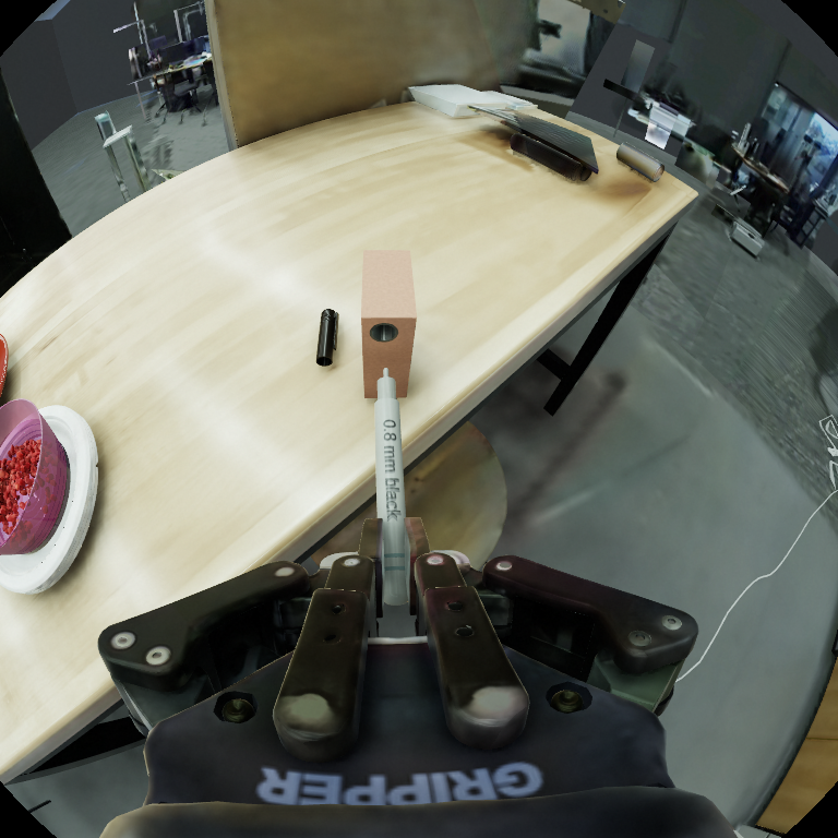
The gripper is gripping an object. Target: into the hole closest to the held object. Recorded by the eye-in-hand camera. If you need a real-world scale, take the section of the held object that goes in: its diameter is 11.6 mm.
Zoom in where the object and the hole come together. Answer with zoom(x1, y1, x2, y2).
zoom(270, 290, 440, 460)
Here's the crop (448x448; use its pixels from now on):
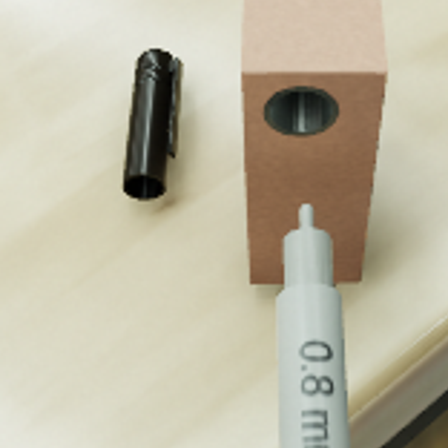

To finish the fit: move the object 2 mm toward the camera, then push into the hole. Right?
No. That move goes the wrong way. Move the object 2 mm away from the camera. Then slide it straight in.

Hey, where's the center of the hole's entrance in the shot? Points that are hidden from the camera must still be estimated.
[301, 112]

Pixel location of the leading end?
[306, 205]

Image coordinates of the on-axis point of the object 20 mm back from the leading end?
[309, 297]

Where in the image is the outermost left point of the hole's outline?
[269, 113]

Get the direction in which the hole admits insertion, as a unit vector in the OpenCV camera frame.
[-0.07, -0.87, 0.48]

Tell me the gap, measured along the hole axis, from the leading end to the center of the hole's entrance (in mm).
25

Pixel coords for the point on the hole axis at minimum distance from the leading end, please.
[304, 211]

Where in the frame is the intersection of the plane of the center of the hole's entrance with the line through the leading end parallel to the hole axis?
[303, 105]

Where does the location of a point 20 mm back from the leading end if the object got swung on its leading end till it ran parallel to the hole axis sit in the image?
[309, 296]

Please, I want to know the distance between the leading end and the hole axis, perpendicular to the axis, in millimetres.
2
